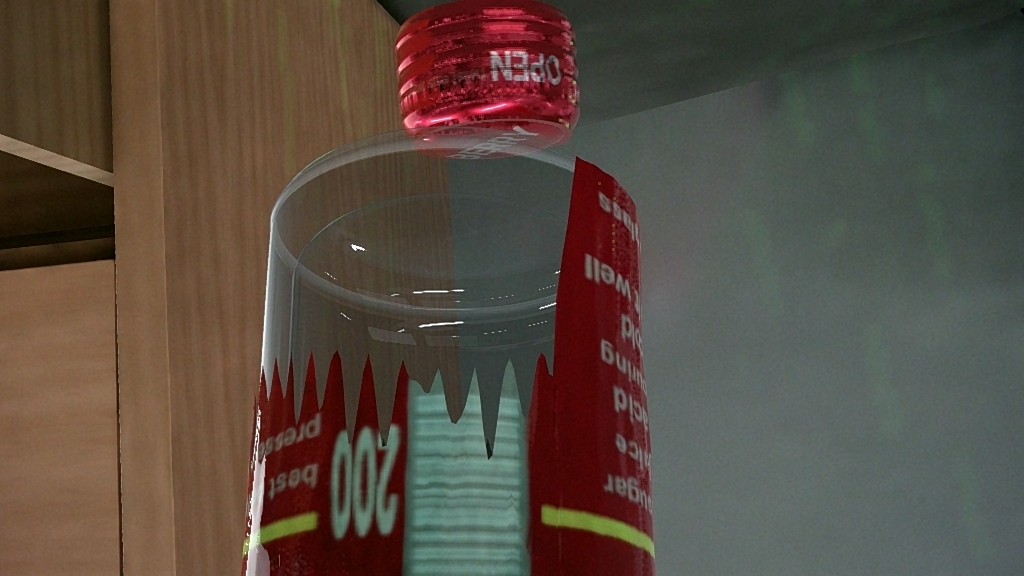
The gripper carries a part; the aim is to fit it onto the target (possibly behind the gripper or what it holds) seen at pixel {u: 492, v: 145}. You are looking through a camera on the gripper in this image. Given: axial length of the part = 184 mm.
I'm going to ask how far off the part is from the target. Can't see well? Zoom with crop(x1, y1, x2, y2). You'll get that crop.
crop(80, 0, 630, 550)
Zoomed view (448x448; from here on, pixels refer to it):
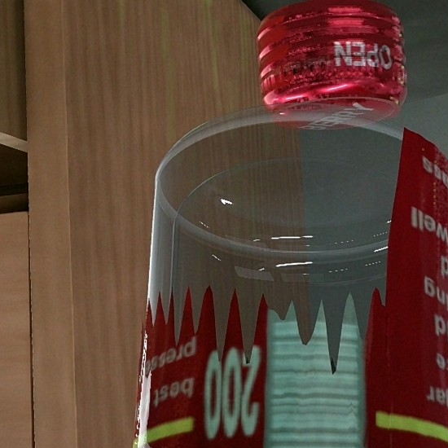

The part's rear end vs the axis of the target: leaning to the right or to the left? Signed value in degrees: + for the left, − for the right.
4

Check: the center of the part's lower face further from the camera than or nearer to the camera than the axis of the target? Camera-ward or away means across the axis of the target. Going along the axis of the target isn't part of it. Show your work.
Leading end at (305, 174), target at (336, 118)
Gap along the axis ≈ 11.2 mm
Pushed straight on, it lands at (301, 114)
Its miss has a component of 6.6 px nearer to the camera
Scale that way ≈ 1.3 px/mm
Offset = 6.6 / 1.3 = 5.1 mm
Final answer: Nearer

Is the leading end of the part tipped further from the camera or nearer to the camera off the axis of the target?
Further
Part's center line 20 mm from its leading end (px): (304, 273)
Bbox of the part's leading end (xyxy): [167, 95, 442, 234]
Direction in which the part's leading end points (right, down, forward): [-0.01, -0.90, 0.44]
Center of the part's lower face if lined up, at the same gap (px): (340, 176)
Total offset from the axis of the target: 8.2 mm
